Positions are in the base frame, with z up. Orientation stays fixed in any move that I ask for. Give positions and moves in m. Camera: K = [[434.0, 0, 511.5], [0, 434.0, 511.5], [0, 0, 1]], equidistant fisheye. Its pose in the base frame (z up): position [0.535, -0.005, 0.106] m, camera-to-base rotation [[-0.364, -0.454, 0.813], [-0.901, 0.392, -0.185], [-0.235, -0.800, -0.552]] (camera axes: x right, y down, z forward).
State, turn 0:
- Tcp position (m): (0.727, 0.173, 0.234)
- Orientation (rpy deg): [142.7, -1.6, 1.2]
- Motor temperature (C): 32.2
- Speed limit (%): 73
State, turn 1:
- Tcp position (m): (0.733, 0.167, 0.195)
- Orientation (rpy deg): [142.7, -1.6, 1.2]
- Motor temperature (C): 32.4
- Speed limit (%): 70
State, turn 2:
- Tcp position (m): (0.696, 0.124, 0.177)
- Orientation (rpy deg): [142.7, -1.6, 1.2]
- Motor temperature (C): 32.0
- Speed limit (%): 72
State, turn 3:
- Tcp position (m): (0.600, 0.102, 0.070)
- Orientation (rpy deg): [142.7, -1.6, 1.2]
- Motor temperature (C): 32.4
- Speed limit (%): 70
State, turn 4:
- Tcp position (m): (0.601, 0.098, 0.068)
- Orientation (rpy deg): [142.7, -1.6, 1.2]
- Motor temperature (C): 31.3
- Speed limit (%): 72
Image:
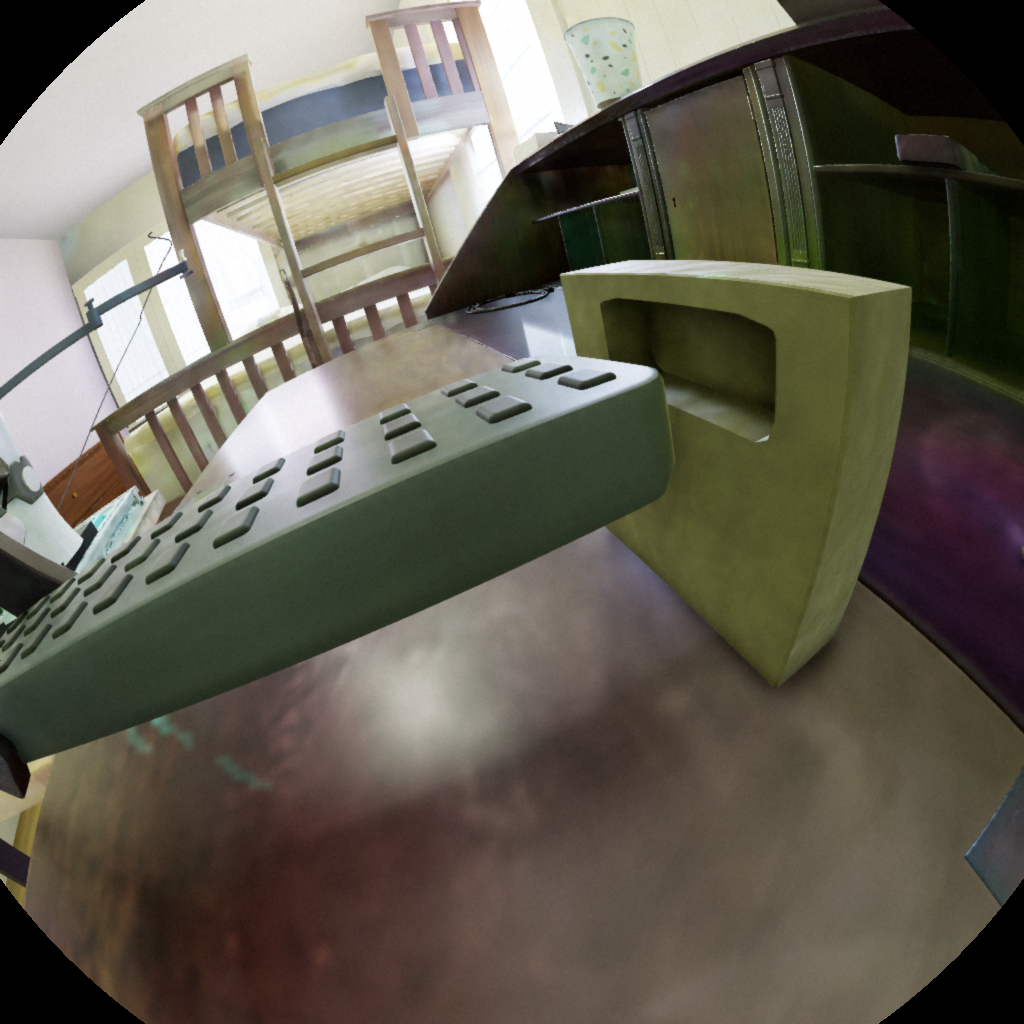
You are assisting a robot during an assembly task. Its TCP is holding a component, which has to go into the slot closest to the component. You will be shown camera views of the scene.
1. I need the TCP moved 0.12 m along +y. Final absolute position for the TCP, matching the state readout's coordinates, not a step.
(0.601, 0.218, 0.068)

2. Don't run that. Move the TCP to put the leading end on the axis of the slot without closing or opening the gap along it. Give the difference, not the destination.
(-0.004, 0.000, 0.006)

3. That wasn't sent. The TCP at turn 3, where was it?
(0.600, 0.102, 0.070)

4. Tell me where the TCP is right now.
(0.601, 0.098, 0.068)
